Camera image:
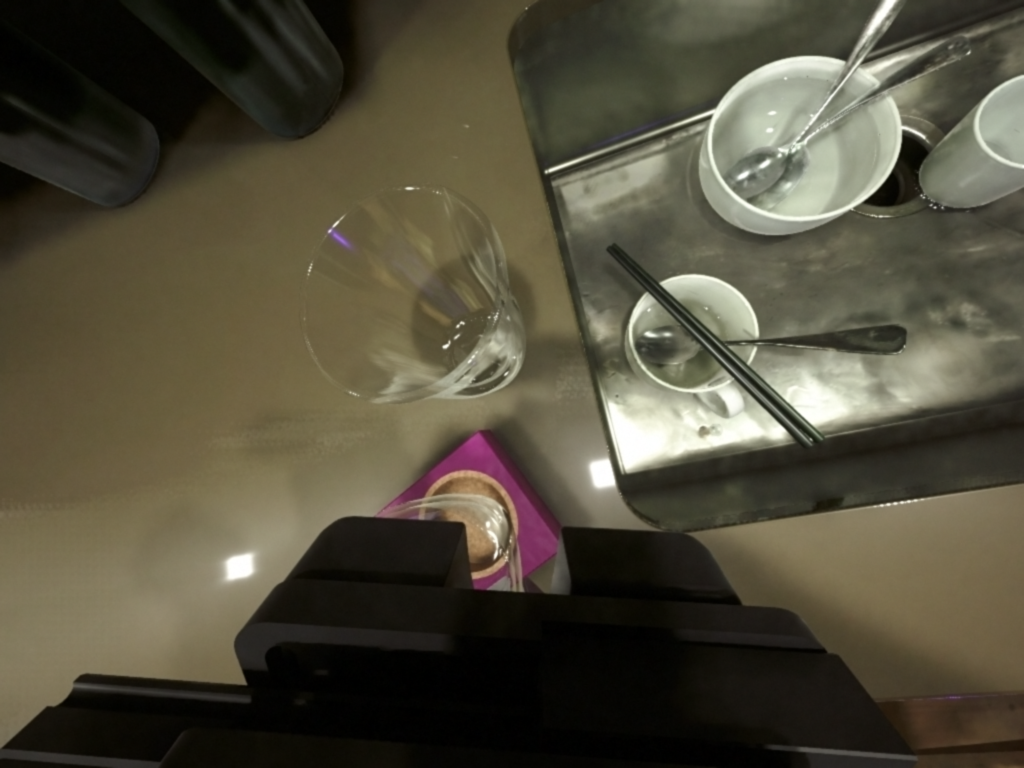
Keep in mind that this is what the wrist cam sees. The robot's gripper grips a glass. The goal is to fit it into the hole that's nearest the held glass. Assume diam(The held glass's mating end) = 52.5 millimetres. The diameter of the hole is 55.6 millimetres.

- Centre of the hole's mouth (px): (466, 523)
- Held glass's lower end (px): (476, 532)
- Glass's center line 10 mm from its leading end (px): (471, 539)
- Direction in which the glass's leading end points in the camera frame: [0.16, 0.06, 0.98]
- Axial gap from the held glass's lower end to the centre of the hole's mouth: 1.1 mm
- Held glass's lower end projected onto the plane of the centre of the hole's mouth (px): (476, 532)

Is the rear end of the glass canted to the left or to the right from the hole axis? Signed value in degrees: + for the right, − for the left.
3

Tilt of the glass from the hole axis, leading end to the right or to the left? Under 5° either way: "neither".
neither

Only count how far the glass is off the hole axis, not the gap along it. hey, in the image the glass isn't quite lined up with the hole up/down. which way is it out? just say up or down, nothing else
down

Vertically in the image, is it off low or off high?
Low

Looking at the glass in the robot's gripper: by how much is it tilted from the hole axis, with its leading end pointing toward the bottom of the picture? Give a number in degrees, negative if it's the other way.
-3

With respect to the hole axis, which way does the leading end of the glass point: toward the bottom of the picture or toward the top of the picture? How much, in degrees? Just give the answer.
3° up
